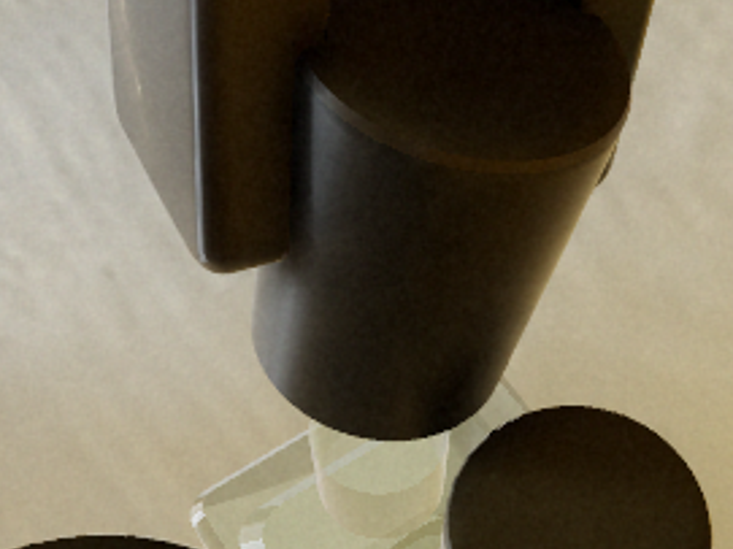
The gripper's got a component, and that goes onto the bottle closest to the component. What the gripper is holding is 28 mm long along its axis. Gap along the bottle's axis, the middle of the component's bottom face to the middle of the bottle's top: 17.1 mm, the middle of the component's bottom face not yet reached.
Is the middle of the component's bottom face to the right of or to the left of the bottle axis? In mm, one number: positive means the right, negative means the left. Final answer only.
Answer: 0.4

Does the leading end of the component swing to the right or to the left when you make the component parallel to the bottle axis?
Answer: right

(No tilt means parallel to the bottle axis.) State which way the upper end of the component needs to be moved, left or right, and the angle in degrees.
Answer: Left, 11 degrees

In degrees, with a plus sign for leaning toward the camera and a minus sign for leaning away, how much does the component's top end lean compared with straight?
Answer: -4°

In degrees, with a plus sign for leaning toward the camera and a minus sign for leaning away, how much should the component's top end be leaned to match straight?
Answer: +4°

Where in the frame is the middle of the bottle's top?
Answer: [379, 428]

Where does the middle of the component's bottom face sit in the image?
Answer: [380, 327]

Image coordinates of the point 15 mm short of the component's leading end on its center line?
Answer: [421, 190]

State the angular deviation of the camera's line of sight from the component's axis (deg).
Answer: 37

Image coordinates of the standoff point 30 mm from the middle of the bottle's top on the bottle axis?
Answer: [372, 222]

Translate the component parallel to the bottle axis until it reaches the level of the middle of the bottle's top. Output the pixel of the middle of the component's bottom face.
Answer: [383, 428]
